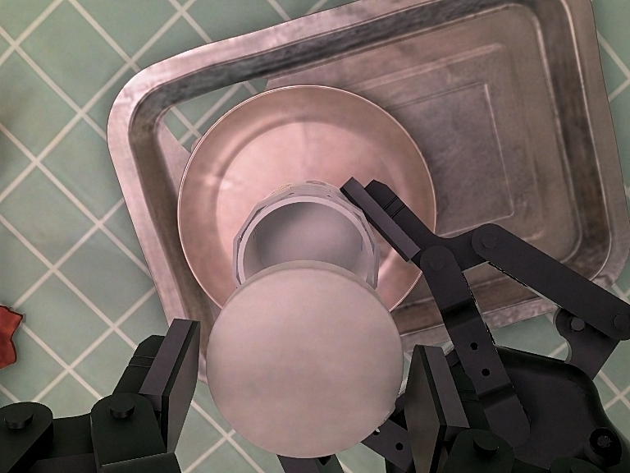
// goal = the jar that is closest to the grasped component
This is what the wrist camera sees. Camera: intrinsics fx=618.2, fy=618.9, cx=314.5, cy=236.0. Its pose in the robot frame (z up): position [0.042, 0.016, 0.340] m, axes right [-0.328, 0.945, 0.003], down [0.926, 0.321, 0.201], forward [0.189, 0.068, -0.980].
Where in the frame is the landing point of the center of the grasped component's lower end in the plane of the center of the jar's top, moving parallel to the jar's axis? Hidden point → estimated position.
[311, 315]
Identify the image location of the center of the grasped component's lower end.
[310, 355]
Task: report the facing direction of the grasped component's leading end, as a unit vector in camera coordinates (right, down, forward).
[0.00, -0.15, 0.99]
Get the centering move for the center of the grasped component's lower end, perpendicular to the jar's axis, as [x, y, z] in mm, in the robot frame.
[-16.5, -7.6, 0.0]
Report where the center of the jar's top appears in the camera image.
[305, 264]
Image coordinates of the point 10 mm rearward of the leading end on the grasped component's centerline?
[310, 368]
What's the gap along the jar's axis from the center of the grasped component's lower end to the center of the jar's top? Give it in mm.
Unclear from nearly end-on: about 26 to 47 mm. A look from the side would settle it.
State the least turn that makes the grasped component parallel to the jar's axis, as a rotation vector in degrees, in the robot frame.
[-1, 3, 0]
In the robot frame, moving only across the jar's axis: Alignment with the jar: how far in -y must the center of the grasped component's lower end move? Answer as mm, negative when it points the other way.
8
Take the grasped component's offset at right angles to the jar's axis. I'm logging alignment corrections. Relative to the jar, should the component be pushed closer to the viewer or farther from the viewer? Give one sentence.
It should be pushed closer to the viewer.
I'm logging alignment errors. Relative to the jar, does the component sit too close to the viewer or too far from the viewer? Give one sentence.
It sits too far from the viewer.
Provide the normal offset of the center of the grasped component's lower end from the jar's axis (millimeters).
18 mm
